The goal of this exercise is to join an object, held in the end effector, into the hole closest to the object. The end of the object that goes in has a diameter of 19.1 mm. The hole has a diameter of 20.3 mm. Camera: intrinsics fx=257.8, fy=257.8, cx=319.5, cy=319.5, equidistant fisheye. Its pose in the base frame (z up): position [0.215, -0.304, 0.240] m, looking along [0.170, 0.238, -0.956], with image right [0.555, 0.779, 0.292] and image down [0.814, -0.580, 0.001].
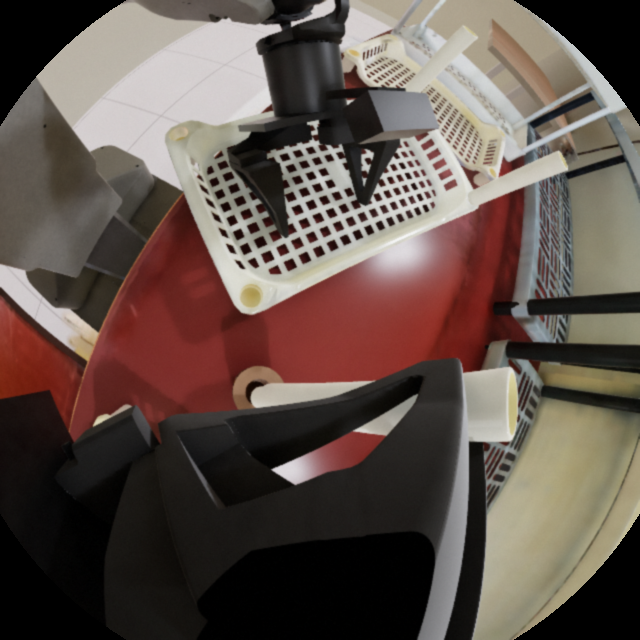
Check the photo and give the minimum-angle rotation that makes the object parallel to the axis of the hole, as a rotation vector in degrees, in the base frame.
[13, -14, 6]

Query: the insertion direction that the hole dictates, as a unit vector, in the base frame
[0.21, -0.20, -0.96]

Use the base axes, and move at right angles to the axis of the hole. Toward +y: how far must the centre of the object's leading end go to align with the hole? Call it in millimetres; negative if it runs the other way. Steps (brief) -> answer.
Move to the right ≈ 0.7 mm, along [0.66, 0.75, -0.02]
Move toward the bottom of the picture ≈ -3.6 mm, along [0.73, -0.62, 0.29]
y: 0.7 × 0.75 + -3.6 × -0.62 = 2.8 mm
=> +2.8

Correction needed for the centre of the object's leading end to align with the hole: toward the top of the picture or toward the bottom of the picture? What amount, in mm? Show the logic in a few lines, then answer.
Leading end at (260, 397), hole at (259, 392)
Gap along the axis ≈ 18.3 mm
Pushed straight in, it lands at (258, 397)
Its miss has a component of 5.0 px toward the bottom of the picture
Scale that way ≈ 1.37 px/mm
Offset = 5.0 / 1.37 = 3.6 mm
=> 3.6 mm up

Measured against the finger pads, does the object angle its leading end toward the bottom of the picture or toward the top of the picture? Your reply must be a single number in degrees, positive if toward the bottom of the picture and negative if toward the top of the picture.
+1

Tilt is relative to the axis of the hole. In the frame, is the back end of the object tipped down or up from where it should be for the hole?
down

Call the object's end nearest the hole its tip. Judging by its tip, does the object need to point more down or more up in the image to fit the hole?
down

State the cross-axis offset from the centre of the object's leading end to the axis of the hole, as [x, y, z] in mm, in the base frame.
[-2.2, 2.8, -1.1]
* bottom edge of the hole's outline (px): (259, 406)
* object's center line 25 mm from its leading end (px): (280, 400)
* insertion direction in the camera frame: [-0.32, 0.28, 0.90]
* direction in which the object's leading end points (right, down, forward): [-0.63, 0.20, 0.75]
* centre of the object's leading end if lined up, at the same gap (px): (262, 392)
